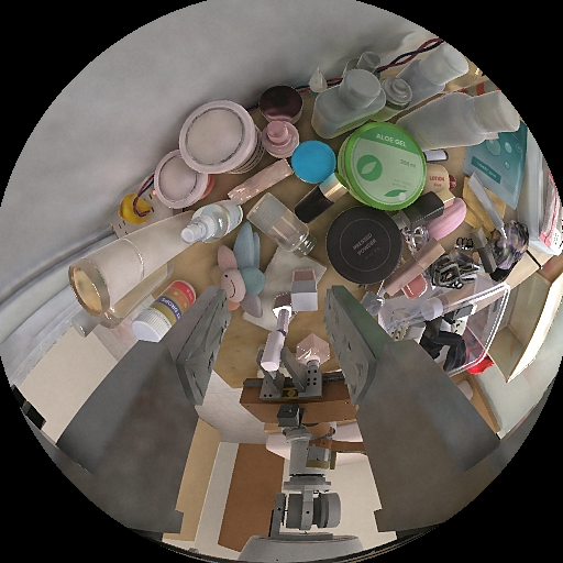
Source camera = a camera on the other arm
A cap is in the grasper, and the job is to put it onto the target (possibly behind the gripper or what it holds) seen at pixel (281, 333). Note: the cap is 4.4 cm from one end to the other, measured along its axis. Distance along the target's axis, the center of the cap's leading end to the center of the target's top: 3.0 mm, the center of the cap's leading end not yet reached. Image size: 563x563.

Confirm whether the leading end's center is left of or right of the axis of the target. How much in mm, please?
4.7 mm left
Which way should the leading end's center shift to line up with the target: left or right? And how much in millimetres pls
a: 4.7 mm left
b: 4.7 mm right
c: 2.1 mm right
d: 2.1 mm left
b
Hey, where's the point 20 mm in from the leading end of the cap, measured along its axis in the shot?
(273, 349)
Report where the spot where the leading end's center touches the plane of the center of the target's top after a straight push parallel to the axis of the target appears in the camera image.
(277, 334)
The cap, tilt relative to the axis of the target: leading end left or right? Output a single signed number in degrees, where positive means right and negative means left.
3.4
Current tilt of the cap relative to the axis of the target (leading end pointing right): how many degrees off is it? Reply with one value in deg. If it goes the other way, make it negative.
3.4
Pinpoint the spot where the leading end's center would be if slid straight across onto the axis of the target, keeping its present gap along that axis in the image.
(281, 335)
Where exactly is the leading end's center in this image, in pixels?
(276, 336)
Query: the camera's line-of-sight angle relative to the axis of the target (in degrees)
43.0
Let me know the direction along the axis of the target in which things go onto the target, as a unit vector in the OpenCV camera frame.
[0.09, -0.47, 0.88]
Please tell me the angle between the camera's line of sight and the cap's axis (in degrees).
46.5
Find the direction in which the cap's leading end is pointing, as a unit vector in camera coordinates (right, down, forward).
[0.15, -0.49, 0.86]
